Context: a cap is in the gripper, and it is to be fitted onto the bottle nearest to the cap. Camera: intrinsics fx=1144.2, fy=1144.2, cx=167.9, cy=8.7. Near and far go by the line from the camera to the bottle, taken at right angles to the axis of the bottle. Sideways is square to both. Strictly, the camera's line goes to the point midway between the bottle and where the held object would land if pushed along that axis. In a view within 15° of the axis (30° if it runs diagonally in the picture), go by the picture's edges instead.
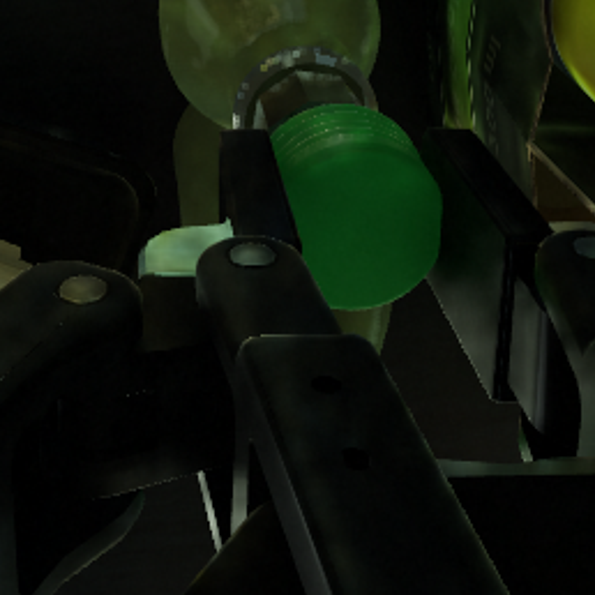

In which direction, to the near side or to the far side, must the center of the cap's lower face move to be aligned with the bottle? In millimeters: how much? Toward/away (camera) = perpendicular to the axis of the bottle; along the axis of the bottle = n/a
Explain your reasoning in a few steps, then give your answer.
Leading end at (334,179), bottle at (321,158)
Gap along the axis ≈ 12.1 mm
Pushed straight on, it lands at (321,148)
Its miss has a component of 9.5 px to the near side
Scale that way ≈ 5.6 px/mm
Offset = 9.5 / 5.6 = 1.7 mm
Answer: far side, 1.7 mm

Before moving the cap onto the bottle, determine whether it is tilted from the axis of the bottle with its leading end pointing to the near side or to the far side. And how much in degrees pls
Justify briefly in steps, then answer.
If it were straight, the cap would be seen about 27° from end-on
It's seen about 25° from end-on
Its back end leans 27 - 25 = 2° to the near side, so its leading end points to the far side
Answer: far side, 2°
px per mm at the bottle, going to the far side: 5.6
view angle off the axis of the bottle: 26°
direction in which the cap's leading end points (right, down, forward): [-0.04, -0.24, 0.97]
